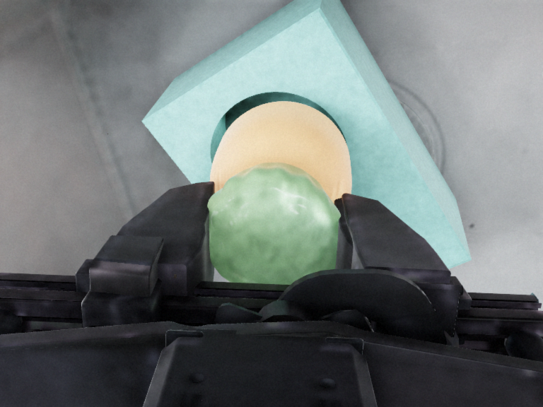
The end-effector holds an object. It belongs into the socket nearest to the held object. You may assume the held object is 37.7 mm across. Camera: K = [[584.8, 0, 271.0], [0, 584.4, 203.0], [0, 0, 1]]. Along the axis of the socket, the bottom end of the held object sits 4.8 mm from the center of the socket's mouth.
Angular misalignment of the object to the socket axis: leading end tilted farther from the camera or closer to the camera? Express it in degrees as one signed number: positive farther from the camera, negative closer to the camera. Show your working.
If it were straight, the object would be seen about 29° from end-on
It's seen about 25° from end-on
Its tail end leans 29 - 25 = 4° closer to the camera, so its leading end points farther from the camera
So: 4
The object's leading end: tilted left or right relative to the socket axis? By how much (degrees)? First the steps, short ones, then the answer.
Leading end at [284, 164]
30 mm back along its center line: [274, 218]
If it were straight, that would be at [269, 223]
The difference has a component of 3.6 px right
At about 4.21 px/mm, that's 3.6 / 4.21 = 0.9 mm
Its tail end leans asin(0.9 / 30) = 2° that way, so its leading end points left
So: left, 2°
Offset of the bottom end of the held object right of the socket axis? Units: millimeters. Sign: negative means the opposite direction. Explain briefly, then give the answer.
Leading end at [284, 164], socket at [279, 158]
Gap along the axis ≈ 4.8 mm
Pushed straight in, it lands at [285, 156]
Its miss has a component of 5.9 px right
Scale that way ≈ 3.46 px/mm
Offset = 5.9 / 3.46 = 1.7 mm
So: 1.7
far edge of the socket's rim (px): [265, 215]
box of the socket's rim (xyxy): [210, 92, 348, 216]
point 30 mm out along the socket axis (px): [264, 214]
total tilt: 4°
